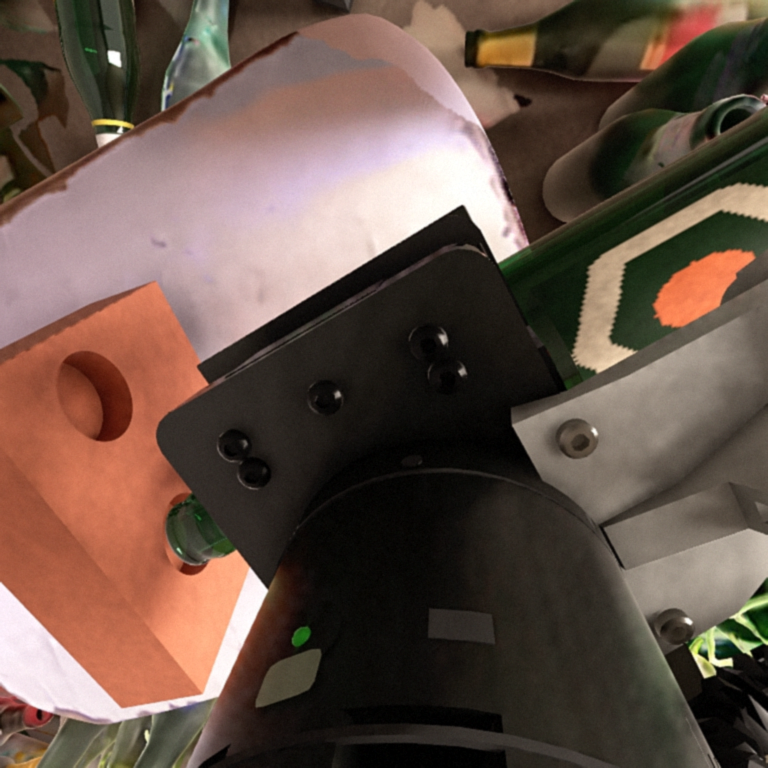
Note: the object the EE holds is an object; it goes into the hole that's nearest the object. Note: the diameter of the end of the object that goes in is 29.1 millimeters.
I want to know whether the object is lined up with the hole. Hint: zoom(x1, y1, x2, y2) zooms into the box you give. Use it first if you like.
zoom(40, 440, 240, 640)
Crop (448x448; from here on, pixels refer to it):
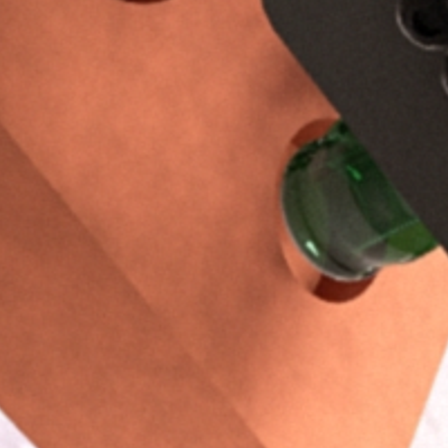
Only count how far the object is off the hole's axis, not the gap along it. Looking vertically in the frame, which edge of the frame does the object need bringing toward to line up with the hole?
The top edge
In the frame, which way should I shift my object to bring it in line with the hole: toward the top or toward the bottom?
top
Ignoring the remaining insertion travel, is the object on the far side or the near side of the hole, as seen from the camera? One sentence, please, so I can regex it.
It is on the near side.
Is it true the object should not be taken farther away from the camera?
No
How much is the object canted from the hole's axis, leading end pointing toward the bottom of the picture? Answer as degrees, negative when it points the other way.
13
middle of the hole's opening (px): x=336, y=207
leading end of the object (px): x=330, y=214
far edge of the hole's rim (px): x=388, y=195
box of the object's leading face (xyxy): [275, 147, 379, 284]
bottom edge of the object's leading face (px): x=354, y=282
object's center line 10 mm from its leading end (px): x=374, y=189
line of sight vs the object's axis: 55°
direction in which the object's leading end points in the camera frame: [-0.86, 0.48, 0.14]
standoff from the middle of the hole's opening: 5.5 mm
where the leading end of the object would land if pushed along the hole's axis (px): x=303, y=220
